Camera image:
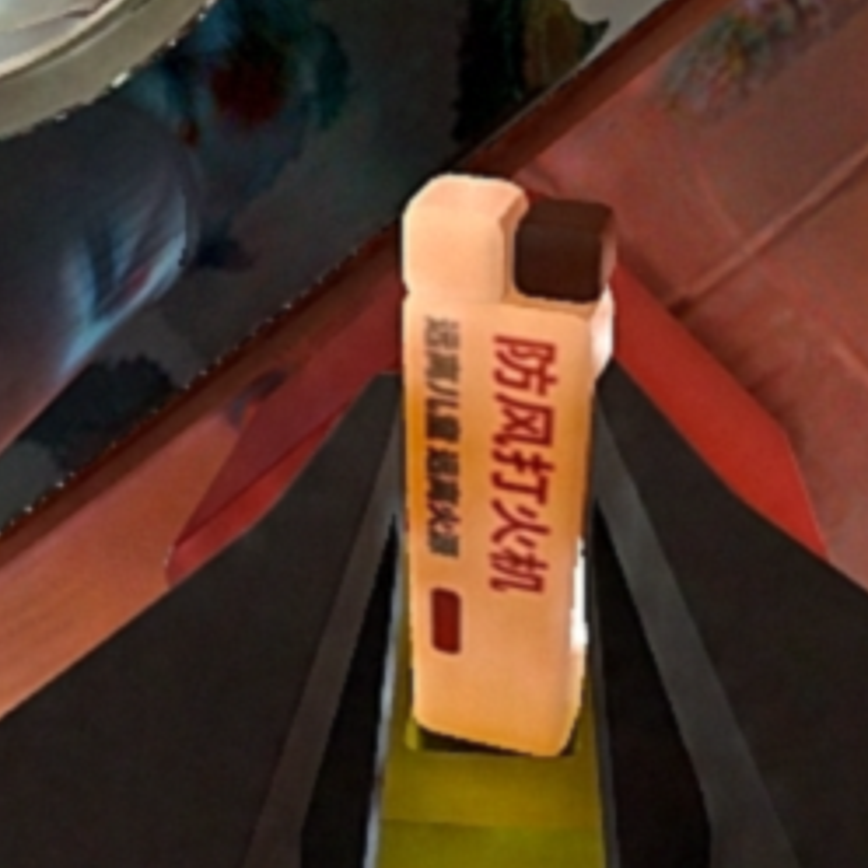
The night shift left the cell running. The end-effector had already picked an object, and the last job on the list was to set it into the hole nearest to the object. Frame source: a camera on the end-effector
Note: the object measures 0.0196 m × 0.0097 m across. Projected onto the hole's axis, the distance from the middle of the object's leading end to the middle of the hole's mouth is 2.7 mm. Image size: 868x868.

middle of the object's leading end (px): (496, 722)

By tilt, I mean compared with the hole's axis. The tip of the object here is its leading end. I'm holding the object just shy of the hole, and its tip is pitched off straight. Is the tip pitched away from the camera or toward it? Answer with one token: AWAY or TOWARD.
AWAY

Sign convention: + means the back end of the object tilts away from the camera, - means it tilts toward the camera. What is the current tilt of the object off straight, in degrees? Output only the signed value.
-5
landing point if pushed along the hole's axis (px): (496, 736)

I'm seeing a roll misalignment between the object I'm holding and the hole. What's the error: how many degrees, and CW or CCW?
12° CW

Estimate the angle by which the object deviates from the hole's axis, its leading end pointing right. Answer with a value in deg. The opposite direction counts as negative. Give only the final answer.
-1

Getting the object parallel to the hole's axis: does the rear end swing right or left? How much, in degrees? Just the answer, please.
left, 1°
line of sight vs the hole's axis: 46°
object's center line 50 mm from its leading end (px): (506, 399)
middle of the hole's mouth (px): (494, 722)
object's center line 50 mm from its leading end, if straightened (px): (496, 379)

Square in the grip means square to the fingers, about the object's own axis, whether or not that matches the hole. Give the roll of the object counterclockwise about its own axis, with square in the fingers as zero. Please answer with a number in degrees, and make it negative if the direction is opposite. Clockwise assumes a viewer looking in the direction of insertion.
-17
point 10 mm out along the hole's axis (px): (494, 667)

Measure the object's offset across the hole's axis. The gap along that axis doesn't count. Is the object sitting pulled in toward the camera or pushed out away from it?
Pulled in toward the camera, 2.8 mm.

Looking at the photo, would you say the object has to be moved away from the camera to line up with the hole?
Yes
